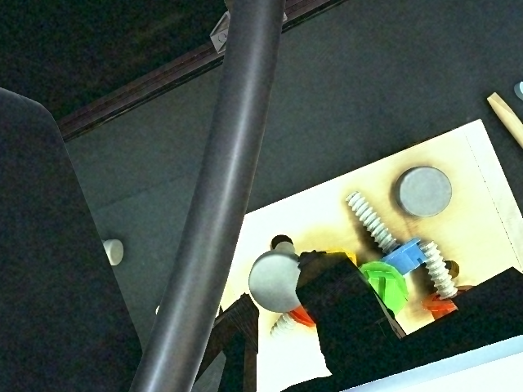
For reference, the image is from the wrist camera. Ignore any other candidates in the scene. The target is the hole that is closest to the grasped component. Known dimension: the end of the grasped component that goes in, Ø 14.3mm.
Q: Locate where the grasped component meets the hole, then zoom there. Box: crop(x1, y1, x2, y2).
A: crop(230, 210, 330, 310)
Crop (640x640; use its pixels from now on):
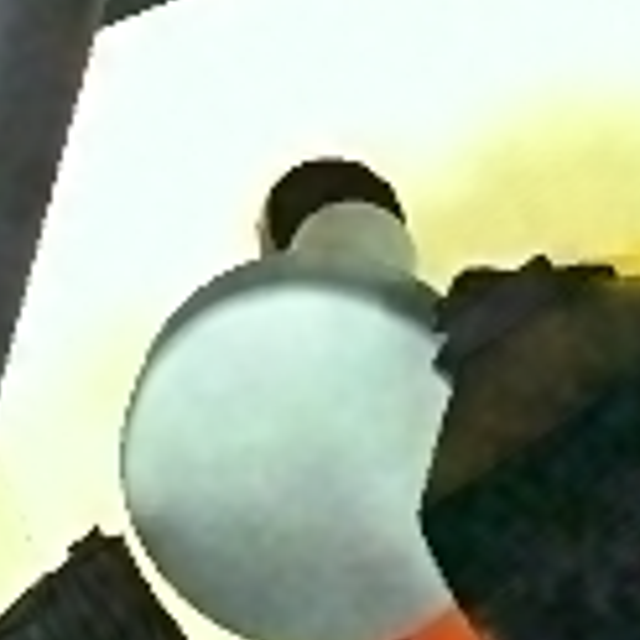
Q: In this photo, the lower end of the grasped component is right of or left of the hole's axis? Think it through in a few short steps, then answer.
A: Leading end at [354, 263], hole at [331, 231]
Gap along the axis ≈ 3.4 mm
Pushed straight in, it lands at [355, 257]
Its miss has a component of 24.6 px right
Scale that way ≈ 9.27 px/mm
Offset = 24.6 / 9.27 = 2.7 mm
Answer: Right
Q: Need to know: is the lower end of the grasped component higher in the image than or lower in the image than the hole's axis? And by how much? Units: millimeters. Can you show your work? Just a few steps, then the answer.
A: Leading end at [354, 263], hole at [331, 231]
Gap along the axis ≈ 3.4 mm
Pushed straight in, it lands at [355, 257]
Its miss has a component of 25.1 px down in the image
Scale that way ≈ 9.21 px/mm
Offset = 25.1 / 9.21 = 2.7 mm
Answer: Lower, 2.7 mm
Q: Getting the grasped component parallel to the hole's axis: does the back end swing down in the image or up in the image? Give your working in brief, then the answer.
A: Leading end at [354, 263]
50 mm back along its center line: [315, 454]
If it were straight, that would be at [324, 380]
The difference has a component of 74.9 px down in the image
At about 11.85 px/mm, that's 74.9 / 11.85 = 6.3 mm
Its back end leans asin(6.3 / 50) = 7° that way, so its leading end points up in the image
Answer: Up
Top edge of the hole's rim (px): [331, 156]
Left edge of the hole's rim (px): [256, 230]
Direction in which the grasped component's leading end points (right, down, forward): [0.13, -0.16, 0.98]
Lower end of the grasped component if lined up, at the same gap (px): [329, 237]
